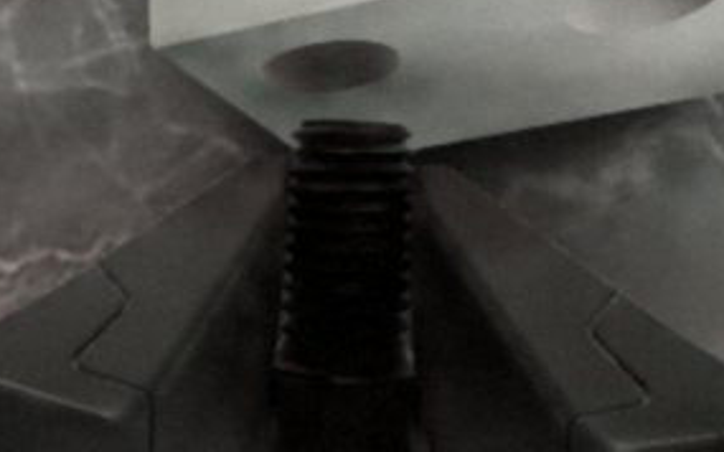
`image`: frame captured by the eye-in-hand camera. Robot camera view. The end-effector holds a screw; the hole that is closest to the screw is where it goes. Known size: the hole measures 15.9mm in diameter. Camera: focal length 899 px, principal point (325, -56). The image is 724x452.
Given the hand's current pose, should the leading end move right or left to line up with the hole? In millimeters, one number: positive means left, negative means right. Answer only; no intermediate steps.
1.7
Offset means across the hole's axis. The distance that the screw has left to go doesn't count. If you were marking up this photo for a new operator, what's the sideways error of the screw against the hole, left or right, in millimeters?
Right, 1.7 mm
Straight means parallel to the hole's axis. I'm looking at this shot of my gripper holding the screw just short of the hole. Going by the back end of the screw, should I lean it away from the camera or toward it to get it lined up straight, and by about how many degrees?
Toward the camera, 13.1°
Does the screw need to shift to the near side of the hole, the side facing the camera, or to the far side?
near
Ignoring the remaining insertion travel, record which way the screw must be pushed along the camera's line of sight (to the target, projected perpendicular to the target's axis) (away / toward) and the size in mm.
Toward, 4.9 mm
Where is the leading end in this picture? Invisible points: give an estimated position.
(353, 123)
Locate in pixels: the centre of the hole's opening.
(330, 68)
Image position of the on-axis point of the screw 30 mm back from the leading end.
(339, 414)
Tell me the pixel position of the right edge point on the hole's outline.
(401, 59)
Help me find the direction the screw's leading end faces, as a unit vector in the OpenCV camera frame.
[0.05, -0.97, 0.26]
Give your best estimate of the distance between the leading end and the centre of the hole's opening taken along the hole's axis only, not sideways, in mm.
5.1 mm
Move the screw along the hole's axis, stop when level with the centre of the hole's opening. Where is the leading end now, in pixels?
(347, 81)
